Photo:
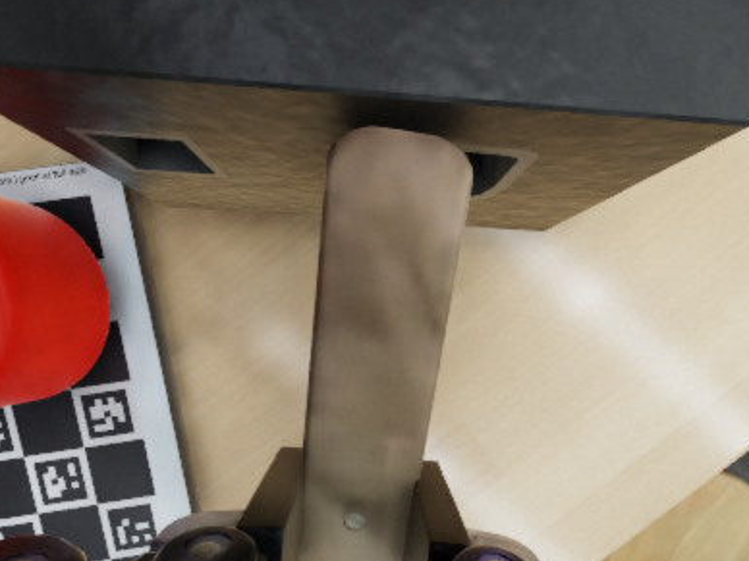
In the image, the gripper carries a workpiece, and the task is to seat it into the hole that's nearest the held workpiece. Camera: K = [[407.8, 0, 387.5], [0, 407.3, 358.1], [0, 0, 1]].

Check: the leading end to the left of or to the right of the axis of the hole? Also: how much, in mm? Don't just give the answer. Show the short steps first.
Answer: Leading end at (400, 154), hole at (442, 176)
Gap along the axis ≈ 1.4 mm
Pushed straight in, it lands at (400, 147)
Its miss has a component of 43.4 px left
Scale that way ≈ 4.66 px/mm
Offset = 43.4 / 4.66 = 9.3 mm
Answer: Left, 9.3 mm
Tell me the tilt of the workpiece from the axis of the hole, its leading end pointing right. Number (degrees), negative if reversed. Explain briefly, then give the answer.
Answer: Leading end at (400, 154)
50 mm back along its center line: (370, 402)
If it were straight, that would be at (387, 403)
The difference has a component of 17.4 px left
At about 4.78 px/mm, that's 17.4 / 4.78 = 3.6 mm
Its tail end leans asin(3.6 / 50) = 4° that way, so its leading end points right
Answer: 4
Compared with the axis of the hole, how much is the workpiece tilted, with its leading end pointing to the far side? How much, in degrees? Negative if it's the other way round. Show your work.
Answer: If it were straight, the workpiece would be seen about 68° from end-on
It's seen about 69° from end-on
Its tail end leans 69 - 68 = 1° to the far side, so its leading end points to the near side
Answer: -1
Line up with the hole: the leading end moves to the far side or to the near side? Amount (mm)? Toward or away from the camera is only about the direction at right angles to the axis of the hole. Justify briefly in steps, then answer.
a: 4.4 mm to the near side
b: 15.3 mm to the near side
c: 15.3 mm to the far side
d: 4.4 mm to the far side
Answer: Leading end at (400, 154), hole at (442, 176)
Gap along the axis ≈ 1.4 mm
Pushed straight in, it lands at (400, 147)
Its miss has a component of 27.9 px to the near side
Scale that way ≈ 1.82 px/mm
Offset = 27.9 / 1.82 = 15.3 mm
Answer: c
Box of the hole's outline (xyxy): [384, 148, 514, 196]
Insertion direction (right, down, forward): [0.05, -0.99, -0.09]
